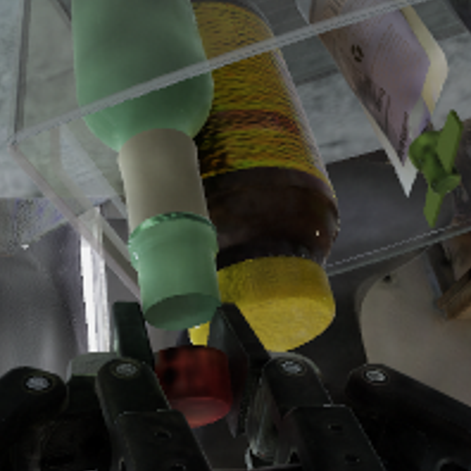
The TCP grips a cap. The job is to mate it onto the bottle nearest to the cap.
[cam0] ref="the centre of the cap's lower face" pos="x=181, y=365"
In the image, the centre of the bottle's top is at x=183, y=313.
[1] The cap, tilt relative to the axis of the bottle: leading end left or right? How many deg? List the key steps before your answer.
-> Leading end at x=181, y=365
10 mm back along its center line: x=185, y=401
If it were straight, that would be at x=186, y=402
The difference has a component of 0.5 px left
At about 4.03 px/mm, that's 0.5 / 4.03 = 0.1 mm
Its back end leans asin(0.1 / 10) = 1° that way, so its leading end points right
=> right, 1°
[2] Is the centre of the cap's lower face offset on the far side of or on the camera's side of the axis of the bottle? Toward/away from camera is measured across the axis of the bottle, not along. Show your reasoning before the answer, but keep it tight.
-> Leading end at x=181, y=365, bottle at x=183, y=313
Gap along the axis ≈ 16.5 mm
Pushed straight on, it lands at x=174, y=309
Its miss has a component of 5.1 px towards the camera
Scale that way ≈ 1.64 px/mm
Offset = 5.1 / 1.64 = 3.1 mm
=> camera's side
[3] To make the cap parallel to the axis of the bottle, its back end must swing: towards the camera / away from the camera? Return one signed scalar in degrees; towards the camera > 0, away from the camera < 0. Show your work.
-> If it were straight, the cap would be seen about 69° from end-on
It's seen about 64° from end-on
Its back end leans 69 - 64 = 5° towards the camera, so its leading end points away from the camera
=> -5
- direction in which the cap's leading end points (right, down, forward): [-0.02, -0.76, 0.65]
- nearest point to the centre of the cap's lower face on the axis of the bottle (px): x=191, y=368
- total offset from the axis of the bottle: 3.9 mm
